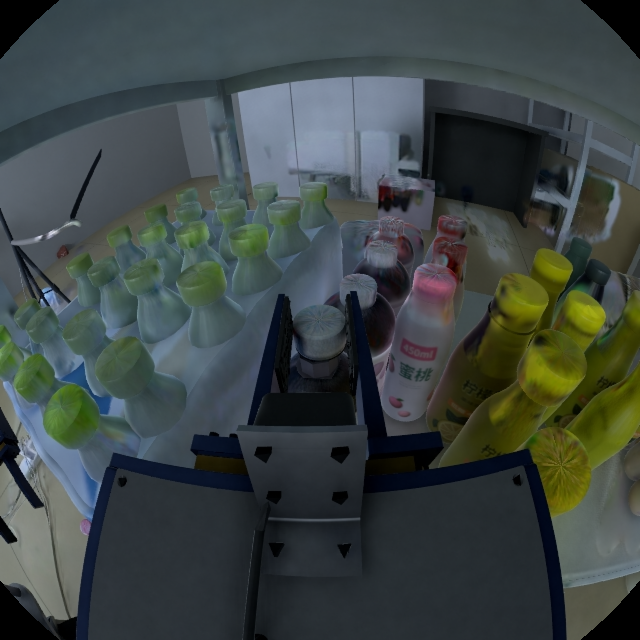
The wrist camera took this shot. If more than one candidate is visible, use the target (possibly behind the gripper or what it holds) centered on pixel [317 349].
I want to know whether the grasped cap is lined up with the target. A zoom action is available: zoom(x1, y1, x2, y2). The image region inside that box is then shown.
zoom(260, 290, 360, 390)
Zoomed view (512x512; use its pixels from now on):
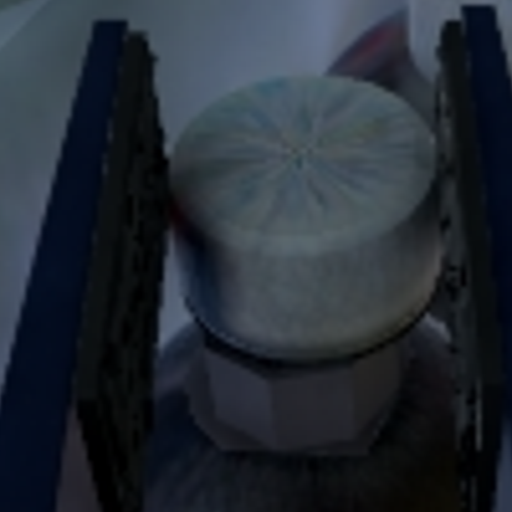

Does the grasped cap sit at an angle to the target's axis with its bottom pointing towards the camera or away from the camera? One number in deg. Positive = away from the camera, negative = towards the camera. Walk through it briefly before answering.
Bottom at (310, 266)
10 mm back along its center line: (305, 207)
If it were straight, that would be at (305, 207)
The difference has a component of 0.3 px away from the camera
At about 5.98 px/mm, that's 0.3 / 5.98 = 0.1 mm
Its top leans asin(0.1 / 10) = 1° that way, so its bottom points towards the camera
So: -1

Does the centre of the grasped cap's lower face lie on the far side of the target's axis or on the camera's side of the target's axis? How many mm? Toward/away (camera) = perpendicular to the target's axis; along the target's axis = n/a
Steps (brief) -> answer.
Bottom at (310, 266), target at (294, 302)
Gap along the axis ≈ 11.5 mm
Pushed straight on, it lands at (316, 328)
Its miss has a component of 28.3 px towards the camera
Scale that way ≈ 5.83 px/mm
Offset = 28.3 / 5.83 = 4.9 mm
So: 4.9 mm to the camera's side
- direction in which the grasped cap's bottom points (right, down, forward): [0.07, 0.74, 0.67]
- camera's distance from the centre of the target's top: 18.9 cm
